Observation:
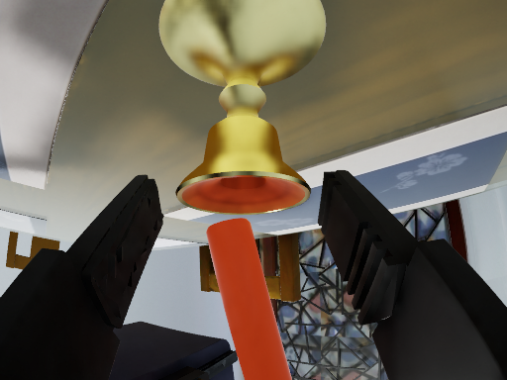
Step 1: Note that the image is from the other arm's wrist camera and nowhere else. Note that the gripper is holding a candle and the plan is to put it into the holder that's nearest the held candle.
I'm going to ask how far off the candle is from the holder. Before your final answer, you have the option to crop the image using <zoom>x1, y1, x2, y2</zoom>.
<zoom>70, 90, 360, 380</zoom>
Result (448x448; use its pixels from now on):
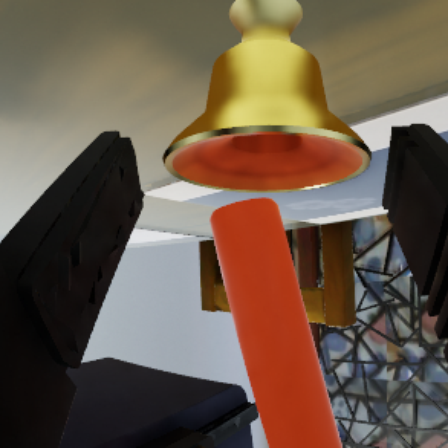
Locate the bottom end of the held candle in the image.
[242, 207]
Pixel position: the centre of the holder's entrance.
[267, 169]
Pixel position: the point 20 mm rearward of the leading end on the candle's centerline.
[272, 326]
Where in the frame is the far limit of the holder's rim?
[265, 190]
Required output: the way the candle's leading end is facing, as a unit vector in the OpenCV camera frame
[-0.25, -0.92, 0.31]
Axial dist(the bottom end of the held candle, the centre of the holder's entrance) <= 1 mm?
No
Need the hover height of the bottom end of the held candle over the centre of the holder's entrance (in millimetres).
6.4 mm
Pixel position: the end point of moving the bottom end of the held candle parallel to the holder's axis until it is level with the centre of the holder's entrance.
[242, 170]
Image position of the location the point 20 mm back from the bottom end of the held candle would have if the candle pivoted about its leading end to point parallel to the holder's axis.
[244, 329]
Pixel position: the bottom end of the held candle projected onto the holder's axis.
[268, 207]
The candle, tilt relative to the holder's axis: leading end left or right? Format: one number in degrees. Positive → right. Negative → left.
-13
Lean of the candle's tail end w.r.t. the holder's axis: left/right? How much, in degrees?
Right, 13°
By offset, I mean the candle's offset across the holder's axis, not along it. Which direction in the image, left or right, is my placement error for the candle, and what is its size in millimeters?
Left, 4.2 mm
